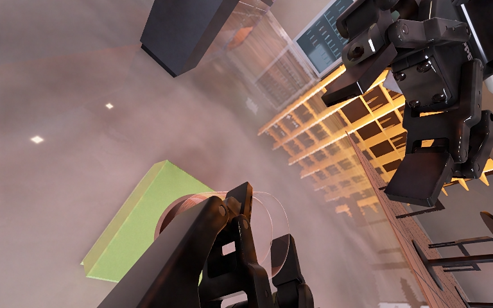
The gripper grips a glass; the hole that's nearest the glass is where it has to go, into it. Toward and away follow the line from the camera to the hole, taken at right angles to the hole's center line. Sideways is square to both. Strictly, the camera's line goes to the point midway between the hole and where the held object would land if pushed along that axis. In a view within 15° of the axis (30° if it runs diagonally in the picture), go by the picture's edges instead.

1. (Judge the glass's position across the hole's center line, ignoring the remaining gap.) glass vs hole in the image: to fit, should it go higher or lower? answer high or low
low
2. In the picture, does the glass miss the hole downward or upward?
It misses upward in the picture.
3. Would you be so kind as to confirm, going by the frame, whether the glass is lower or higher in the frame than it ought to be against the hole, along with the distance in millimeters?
Higher, 6.5 mm
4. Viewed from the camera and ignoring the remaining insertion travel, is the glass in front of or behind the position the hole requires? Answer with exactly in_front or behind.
in_front
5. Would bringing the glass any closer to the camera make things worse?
Yes
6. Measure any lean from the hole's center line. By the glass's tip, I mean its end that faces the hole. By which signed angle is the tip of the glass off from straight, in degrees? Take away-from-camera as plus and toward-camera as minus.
+5°
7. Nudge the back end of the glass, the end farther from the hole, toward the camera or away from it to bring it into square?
Away from it
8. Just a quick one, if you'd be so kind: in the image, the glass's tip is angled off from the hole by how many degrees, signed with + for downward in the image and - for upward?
+4°
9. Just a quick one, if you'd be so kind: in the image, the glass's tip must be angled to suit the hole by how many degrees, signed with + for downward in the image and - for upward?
-4°
